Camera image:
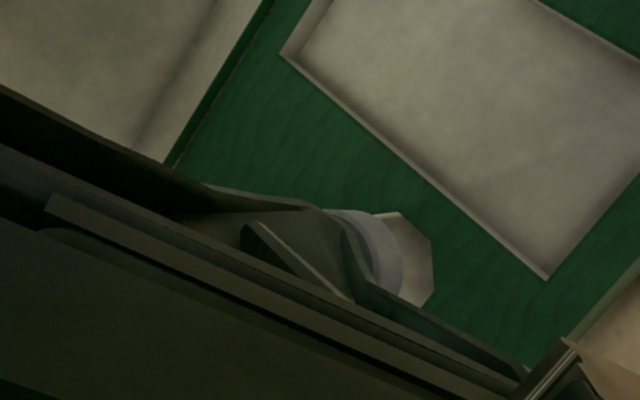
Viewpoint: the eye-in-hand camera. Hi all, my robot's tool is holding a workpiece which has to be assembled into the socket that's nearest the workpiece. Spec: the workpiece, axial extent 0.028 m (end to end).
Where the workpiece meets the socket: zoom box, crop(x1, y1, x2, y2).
crop(260, 150, 510, 400)
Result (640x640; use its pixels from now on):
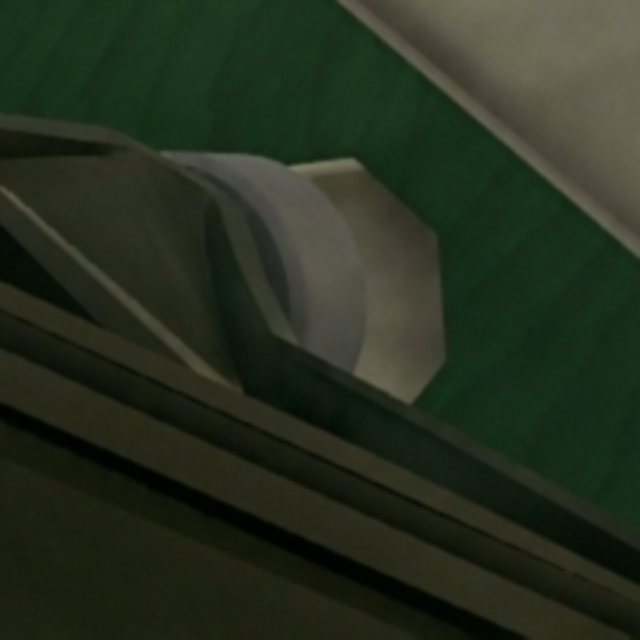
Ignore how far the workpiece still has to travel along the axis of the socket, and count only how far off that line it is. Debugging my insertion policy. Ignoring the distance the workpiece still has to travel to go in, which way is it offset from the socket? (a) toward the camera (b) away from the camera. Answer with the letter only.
a
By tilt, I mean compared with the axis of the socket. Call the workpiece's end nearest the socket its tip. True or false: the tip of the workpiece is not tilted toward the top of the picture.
False
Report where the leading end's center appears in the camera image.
(241, 300)
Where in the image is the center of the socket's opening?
(303, 308)
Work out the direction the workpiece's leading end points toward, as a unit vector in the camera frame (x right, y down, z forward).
[0.55, 0.04, 0.83]
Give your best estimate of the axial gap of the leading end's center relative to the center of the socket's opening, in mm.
18 mm
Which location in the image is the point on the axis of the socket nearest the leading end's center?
(202, 301)
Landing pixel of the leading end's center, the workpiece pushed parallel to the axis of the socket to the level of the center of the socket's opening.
(340, 307)
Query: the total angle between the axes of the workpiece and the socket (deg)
5°
